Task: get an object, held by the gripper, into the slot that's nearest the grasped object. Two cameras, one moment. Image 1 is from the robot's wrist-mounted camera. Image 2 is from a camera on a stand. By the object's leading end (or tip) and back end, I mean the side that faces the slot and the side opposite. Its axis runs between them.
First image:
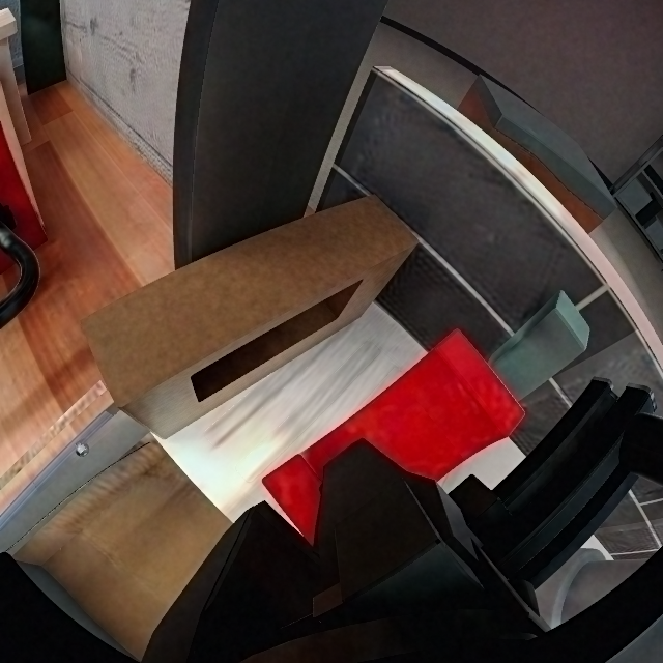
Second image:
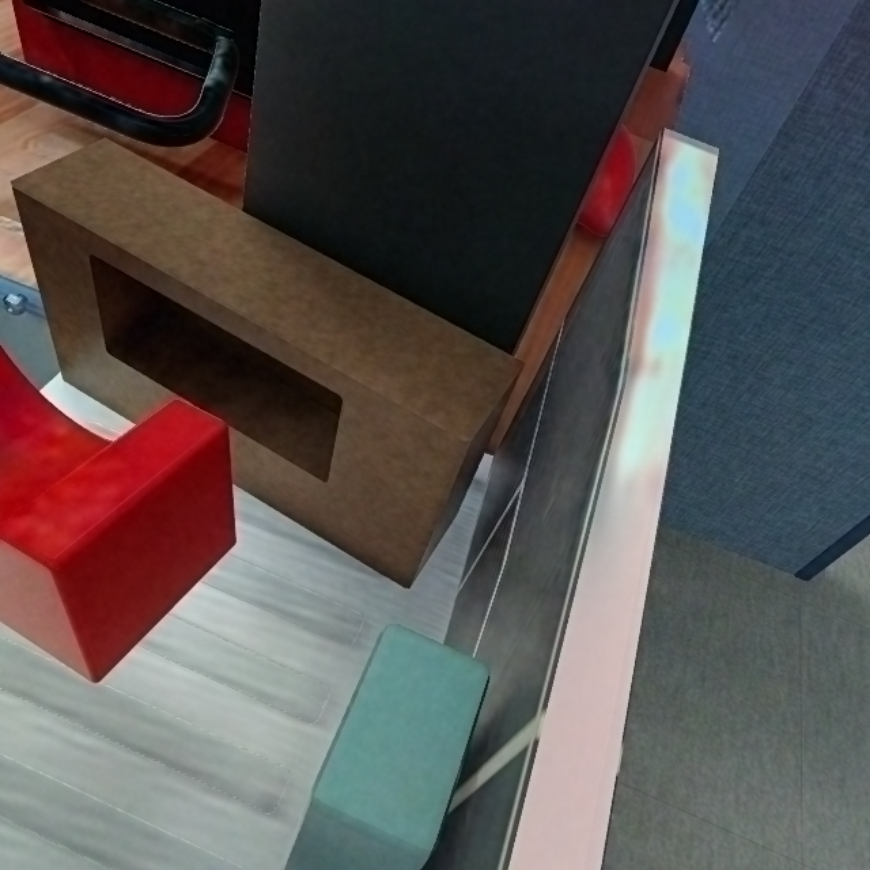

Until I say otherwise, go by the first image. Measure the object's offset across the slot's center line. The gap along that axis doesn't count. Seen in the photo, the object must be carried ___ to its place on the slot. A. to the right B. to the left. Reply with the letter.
B
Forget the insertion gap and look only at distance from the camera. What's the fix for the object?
Move it away from the camera.
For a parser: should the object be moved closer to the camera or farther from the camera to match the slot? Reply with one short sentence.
It should be moved farther from the camera.
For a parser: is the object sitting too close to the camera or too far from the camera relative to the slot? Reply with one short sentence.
It is too close to the camera.
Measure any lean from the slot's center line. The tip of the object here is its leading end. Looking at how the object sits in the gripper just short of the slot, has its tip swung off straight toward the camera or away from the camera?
Its tip has swung 4° away from the camera.
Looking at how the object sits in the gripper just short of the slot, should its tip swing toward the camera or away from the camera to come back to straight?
Its tip should swing 4° toward the camera.
